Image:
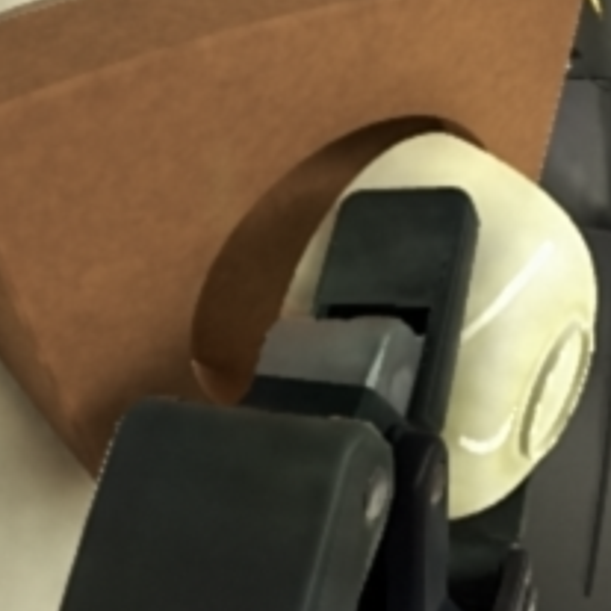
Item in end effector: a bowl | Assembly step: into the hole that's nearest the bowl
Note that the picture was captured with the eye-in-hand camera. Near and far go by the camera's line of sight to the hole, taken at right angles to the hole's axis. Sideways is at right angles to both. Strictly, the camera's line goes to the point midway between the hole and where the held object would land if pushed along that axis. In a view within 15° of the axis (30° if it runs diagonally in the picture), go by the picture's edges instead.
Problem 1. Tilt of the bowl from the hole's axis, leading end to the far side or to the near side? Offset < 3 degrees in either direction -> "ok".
ok

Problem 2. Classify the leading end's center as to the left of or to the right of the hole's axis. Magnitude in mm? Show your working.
Leading end at (400, 324), hole at (360, 285)
Gap along the axis ≈ 14.7 mm
Pushed straight in, it lands at (360, 283)
Its miss has a component of 1.7 px right
Scale that way ≈ 4.48 px/mm
Offset = 1.7 / 4.48 = 0.4 mm
=> 0.4 mm right

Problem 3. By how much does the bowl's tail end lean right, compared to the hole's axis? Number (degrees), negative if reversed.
+20
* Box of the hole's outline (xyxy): [191, 115, 495, 418]
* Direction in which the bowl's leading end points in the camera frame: [-0.80, -0.32, 0.51]
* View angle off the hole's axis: 57 degrees
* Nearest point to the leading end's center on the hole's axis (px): (400, 326)
